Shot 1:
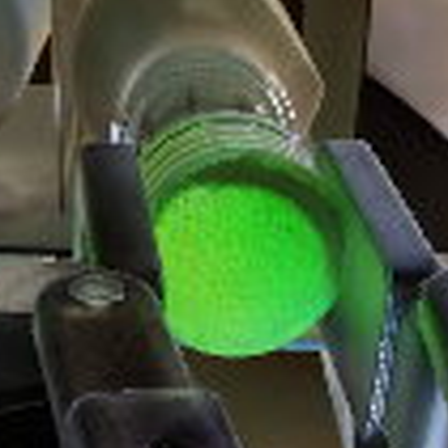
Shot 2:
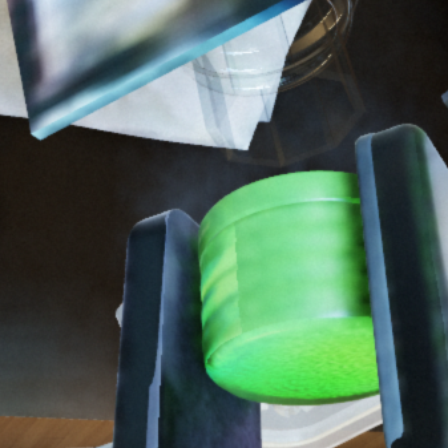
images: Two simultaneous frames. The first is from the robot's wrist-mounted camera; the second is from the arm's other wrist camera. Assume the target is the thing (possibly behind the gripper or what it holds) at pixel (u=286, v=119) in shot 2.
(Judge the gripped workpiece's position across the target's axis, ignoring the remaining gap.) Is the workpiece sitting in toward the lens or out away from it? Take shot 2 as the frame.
out

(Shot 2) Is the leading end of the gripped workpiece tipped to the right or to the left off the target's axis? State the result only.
Right

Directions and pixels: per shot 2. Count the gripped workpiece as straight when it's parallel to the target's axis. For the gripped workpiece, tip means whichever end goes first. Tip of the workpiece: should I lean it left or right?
Left.

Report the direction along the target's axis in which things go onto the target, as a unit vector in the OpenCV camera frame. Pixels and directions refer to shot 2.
[-0.18, -0.82, 0.55]

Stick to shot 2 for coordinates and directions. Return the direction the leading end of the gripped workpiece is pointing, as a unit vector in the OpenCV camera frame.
[-0.05, -0.84, 0.54]

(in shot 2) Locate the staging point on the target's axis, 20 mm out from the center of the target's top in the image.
(322, 255)

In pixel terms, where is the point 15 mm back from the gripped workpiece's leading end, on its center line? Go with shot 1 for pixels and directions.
(241, 253)

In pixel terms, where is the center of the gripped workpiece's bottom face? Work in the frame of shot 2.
(306, 229)

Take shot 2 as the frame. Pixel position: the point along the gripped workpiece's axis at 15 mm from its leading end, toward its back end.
(318, 347)

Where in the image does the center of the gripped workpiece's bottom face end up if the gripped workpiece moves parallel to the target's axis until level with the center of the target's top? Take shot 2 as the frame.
(280, 128)

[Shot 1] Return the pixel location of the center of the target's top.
(206, 180)

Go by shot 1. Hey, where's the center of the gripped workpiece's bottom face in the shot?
(220, 208)

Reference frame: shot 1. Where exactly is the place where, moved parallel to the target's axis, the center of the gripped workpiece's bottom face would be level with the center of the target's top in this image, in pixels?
(217, 173)

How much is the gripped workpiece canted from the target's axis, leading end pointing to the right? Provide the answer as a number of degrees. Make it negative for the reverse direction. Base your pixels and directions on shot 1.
-7

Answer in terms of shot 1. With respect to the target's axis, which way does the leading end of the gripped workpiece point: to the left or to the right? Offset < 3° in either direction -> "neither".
Left
